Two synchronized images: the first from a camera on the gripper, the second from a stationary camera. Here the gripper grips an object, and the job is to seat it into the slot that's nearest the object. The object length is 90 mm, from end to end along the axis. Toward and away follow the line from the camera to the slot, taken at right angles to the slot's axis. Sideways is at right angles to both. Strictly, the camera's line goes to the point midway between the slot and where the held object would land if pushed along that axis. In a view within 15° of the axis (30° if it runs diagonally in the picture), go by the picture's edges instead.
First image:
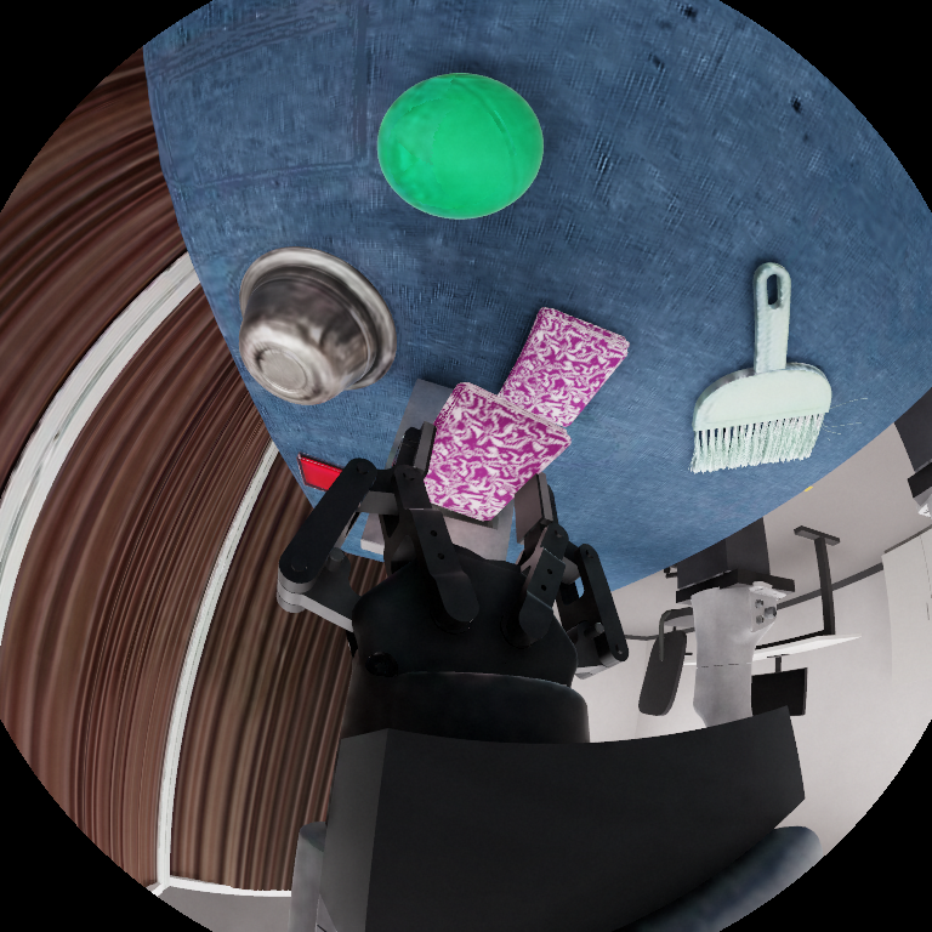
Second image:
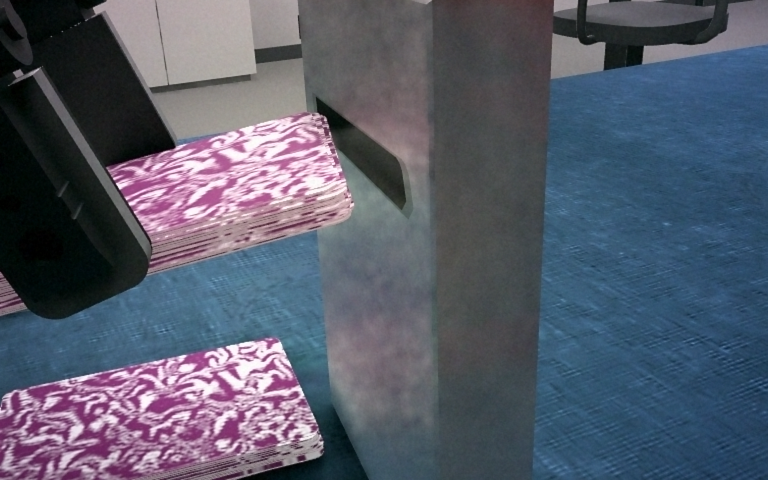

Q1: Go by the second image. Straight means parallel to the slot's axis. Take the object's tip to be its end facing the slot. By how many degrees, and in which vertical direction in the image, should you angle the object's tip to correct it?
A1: 7° down
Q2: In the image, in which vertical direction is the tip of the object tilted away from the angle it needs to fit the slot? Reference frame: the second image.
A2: Up
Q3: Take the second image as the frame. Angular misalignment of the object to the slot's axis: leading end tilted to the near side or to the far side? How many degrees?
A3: Near side, 13°
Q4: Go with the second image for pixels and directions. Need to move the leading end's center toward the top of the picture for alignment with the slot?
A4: Yes
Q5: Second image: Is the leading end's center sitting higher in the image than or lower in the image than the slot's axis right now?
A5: Lower
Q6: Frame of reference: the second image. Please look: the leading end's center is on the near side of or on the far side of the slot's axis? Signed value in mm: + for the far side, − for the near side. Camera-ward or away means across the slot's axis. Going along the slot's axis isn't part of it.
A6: -3
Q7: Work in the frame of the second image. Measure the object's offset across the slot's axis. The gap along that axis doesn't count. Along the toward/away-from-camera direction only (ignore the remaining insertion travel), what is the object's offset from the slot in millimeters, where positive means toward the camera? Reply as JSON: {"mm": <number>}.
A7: {"mm": 3}
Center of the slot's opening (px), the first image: (445, 509)
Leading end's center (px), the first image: (442, 504)
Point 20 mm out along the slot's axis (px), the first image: (452, 497)
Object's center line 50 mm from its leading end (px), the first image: (480, 458)
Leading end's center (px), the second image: (339, 155)
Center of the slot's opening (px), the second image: (353, 143)
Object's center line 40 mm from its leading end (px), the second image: (155, 204)
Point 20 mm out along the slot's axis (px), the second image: (262, 156)
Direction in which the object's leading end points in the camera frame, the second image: [0.96, -0.26, 0.05]
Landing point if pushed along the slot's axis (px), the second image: (358, 152)
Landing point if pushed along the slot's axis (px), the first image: (441, 506)
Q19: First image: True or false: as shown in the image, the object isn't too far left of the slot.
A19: False
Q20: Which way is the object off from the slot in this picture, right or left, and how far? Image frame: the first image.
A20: Left, 3 mm
